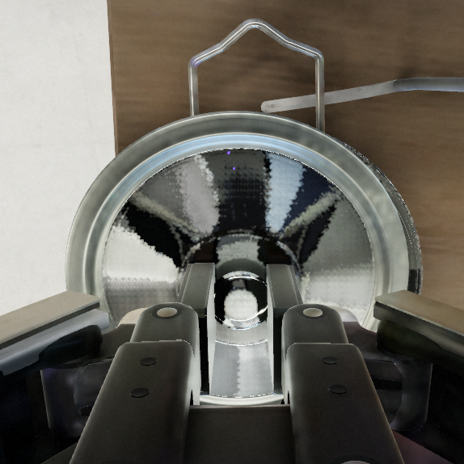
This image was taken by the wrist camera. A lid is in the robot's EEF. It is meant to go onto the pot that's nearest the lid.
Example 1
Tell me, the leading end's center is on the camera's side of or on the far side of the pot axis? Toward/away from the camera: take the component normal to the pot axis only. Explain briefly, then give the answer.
Leading end at (240, 285), pot at (259, 293)
Gap along the axis ≈ 0.8 mm
Pushed straight on, it lands at (240, 284)
Its miss has a component of 10.3 px towards the camera
Scale that way ≈ 3.08 px/mm
Offset = 10.3 / 3.08 = 3.3 mm
Answer: Camera's side
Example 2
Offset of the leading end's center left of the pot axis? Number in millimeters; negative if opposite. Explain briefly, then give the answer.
Leading end at (240, 285), pot at (259, 293)
Gap along the axis ≈ 0.8 mm
Pushed straight on, it lands at (240, 284)
Its miss has a component of 18.2 px left
Scale that way ≈ 3.36 px/mm
Offset = 18.2 / 3.36 = 5.4 mm
Answer: 5.4
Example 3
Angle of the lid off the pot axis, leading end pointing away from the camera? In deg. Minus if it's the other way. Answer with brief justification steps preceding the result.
If it were straight, the lid would be seen about 23° from end-on
It's seen about 24° from end-on
Its tail end leans 24 - 23 = 1° away from the camera, so its leading end points towards the camera
Answer: -1
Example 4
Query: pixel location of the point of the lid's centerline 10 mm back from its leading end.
(240, 299)
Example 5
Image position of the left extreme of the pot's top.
(90, 301)
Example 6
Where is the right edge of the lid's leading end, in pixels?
(382, 278)
